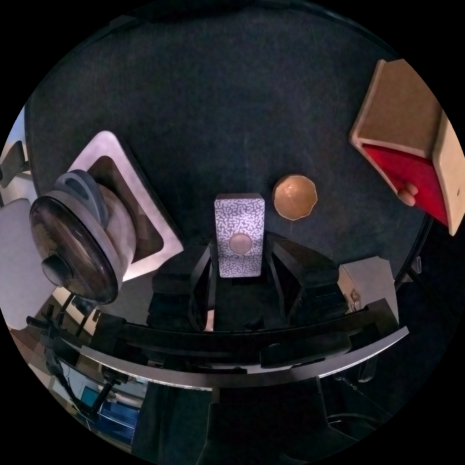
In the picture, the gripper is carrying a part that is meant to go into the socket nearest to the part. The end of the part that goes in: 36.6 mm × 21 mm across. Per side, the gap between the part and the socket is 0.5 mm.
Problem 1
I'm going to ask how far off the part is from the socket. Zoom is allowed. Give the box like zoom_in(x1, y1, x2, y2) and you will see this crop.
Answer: zoom_in(160, 170, 310, 320)
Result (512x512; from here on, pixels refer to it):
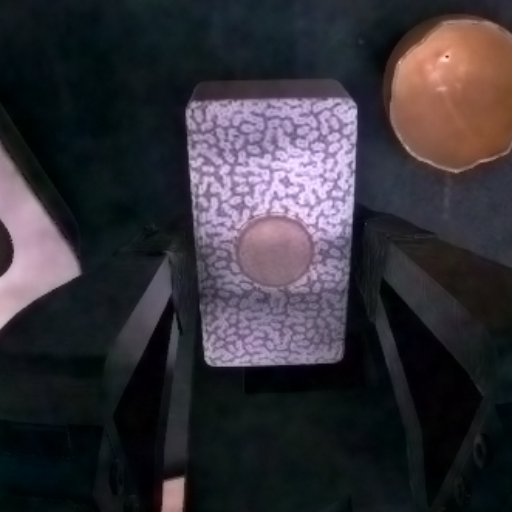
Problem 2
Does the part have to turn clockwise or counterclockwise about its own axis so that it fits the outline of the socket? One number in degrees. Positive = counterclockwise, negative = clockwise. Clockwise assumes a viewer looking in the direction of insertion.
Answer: 0
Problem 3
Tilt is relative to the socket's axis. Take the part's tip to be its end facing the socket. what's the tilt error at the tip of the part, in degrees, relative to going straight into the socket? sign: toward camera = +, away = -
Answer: +6°
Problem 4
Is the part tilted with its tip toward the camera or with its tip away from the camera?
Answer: It's tilted 6° with its tip toward the camera.
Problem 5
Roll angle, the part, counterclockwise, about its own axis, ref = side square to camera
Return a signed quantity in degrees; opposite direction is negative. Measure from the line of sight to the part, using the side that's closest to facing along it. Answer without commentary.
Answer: 3
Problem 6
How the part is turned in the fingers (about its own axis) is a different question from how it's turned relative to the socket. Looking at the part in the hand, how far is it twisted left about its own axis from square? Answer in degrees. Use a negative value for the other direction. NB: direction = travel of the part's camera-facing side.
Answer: 0
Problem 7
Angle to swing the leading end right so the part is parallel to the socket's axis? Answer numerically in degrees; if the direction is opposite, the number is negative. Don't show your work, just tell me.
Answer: 0
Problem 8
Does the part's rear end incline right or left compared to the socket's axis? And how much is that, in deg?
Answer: 0°
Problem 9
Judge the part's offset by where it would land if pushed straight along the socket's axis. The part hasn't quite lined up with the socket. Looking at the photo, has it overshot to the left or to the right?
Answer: It has overshot to the left.
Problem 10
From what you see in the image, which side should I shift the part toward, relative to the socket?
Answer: The right
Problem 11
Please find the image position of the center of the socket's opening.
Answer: (308, 362)
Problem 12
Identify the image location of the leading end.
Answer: (272, 342)
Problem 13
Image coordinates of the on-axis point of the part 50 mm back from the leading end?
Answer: (272, 173)
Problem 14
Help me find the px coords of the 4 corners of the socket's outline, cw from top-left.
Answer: (242, 339), (365, 332), (379, 386), (243, 394)
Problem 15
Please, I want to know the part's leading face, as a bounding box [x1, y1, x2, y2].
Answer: [206, 318, 342, 368]
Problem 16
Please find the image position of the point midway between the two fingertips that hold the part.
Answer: (269, 216)
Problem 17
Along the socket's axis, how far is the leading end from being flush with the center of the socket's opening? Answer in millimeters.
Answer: 8.3 mm
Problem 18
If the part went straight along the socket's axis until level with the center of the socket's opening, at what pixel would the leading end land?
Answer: (272, 363)
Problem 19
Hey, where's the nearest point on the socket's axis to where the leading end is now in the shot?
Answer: (309, 341)
